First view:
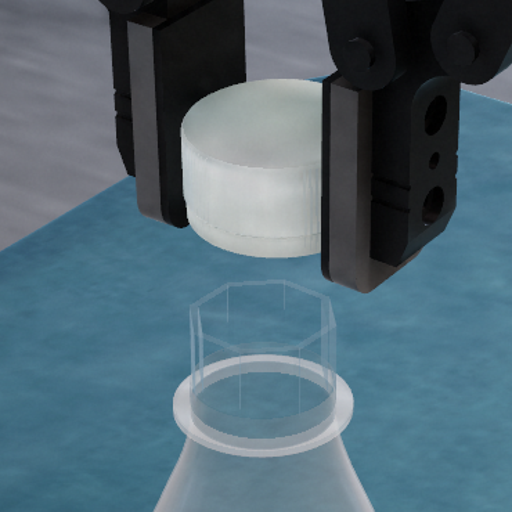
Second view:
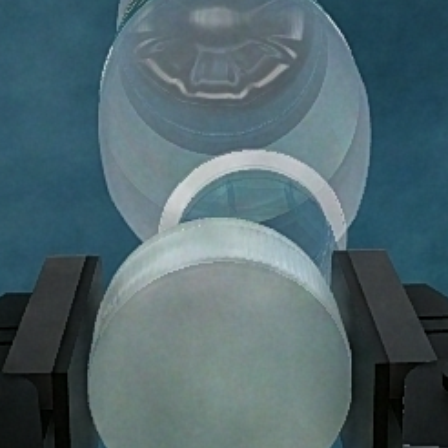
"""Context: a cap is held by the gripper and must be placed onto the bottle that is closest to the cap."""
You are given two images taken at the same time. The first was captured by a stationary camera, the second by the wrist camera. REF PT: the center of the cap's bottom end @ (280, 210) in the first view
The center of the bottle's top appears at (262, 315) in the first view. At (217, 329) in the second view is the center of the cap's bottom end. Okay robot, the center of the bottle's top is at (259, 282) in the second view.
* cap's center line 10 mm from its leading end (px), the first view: (279, 156)
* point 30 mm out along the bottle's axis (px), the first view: (261, 158)
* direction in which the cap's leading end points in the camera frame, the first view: [0.00, 0.86, 0.50]
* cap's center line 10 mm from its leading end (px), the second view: (219, 362)
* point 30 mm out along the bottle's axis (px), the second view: (273, 377)
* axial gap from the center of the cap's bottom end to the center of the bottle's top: 24.0 mm
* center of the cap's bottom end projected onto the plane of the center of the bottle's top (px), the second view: (213, 259)
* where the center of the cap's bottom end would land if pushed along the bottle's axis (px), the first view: (281, 337)
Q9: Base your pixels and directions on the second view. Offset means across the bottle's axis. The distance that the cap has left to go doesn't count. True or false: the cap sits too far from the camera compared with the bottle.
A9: False
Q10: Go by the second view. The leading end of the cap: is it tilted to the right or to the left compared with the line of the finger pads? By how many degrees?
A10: 1° left
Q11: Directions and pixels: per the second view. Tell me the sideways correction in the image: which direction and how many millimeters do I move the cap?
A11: Right, 6.4 mm
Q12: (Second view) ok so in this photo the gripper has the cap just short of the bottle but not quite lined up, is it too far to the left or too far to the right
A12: too far to the left
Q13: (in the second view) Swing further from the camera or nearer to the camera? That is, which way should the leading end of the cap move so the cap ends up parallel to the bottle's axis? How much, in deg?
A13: 2° nearer
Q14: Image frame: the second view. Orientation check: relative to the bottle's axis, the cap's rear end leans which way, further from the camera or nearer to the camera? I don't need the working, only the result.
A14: nearer
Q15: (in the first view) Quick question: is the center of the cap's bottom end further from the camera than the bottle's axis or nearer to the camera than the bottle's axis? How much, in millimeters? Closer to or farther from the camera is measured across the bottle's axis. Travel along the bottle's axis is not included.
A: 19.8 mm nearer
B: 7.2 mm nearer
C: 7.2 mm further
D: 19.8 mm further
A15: B
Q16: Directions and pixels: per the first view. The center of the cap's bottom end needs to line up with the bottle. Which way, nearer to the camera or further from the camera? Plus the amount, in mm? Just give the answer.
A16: 7.2 mm further
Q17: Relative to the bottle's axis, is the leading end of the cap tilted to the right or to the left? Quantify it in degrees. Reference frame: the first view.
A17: 1° right
